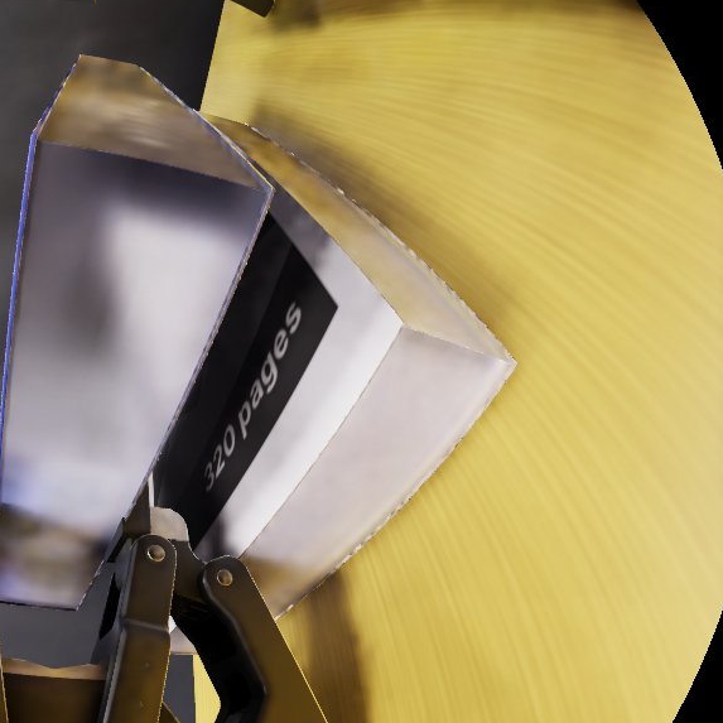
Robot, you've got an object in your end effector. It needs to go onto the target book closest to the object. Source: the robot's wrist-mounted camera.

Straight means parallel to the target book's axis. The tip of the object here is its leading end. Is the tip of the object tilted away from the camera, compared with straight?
Yes
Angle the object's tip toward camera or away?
toward
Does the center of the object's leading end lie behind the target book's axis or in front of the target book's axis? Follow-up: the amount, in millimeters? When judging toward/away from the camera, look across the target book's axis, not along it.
Can't tell exactly from this view: probably between 18.0 mm in front and 7.0 mm in front. I'd look again from closer, or from another side.
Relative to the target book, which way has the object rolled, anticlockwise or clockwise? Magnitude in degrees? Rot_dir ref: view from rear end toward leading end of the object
2.1° clockwise
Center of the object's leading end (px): (118,267)
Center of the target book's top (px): (187,314)
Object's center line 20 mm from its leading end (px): (73,259)
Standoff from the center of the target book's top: 37.4 mm
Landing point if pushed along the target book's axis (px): (198,283)
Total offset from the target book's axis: 18.7 mm
